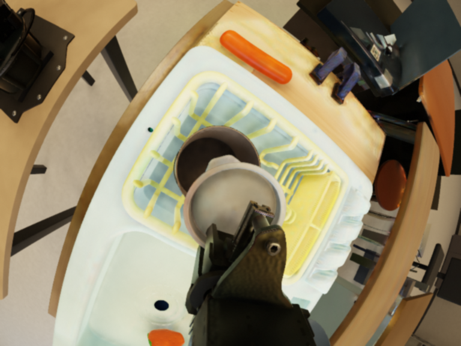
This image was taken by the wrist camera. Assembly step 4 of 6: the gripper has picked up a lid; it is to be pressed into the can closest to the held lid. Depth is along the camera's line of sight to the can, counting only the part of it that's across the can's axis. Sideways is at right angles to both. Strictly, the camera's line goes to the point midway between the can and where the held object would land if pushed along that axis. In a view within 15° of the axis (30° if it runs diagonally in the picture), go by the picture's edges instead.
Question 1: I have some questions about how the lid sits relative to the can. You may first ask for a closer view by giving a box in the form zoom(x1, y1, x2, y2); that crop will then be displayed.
zoom(100, 110, 330, 340)
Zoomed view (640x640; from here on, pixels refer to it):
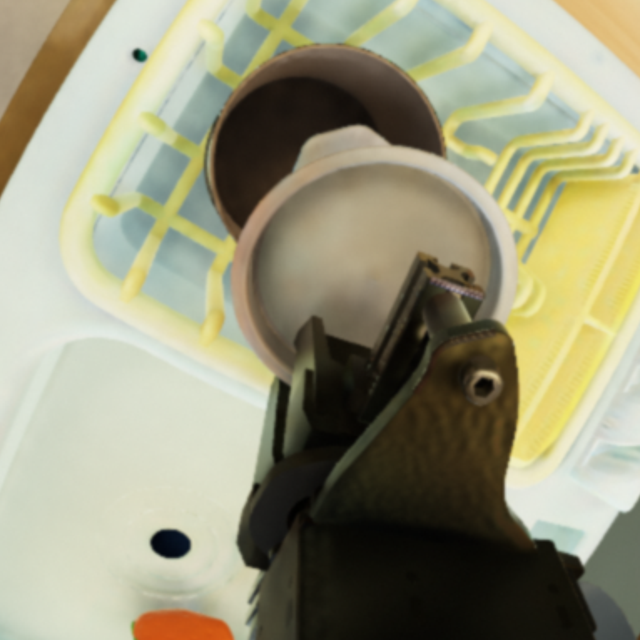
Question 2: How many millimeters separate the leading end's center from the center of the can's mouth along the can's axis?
Can't tell exactly when looking along the axis: probably 4 to 20 mm. A look from the side would help.
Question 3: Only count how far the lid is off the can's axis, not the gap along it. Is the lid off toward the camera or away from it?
away
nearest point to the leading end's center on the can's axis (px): (347,165)
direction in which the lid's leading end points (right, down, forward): [-0.07, -0.26, 0.96]
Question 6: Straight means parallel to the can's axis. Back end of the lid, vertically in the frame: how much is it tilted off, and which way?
17°, down
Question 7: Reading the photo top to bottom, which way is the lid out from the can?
Toward the bottom
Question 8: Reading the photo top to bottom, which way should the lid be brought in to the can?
Toward the top
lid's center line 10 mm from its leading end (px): (377,291)
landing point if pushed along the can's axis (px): (357,262)
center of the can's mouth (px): (333,165)
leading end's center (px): (373,272)
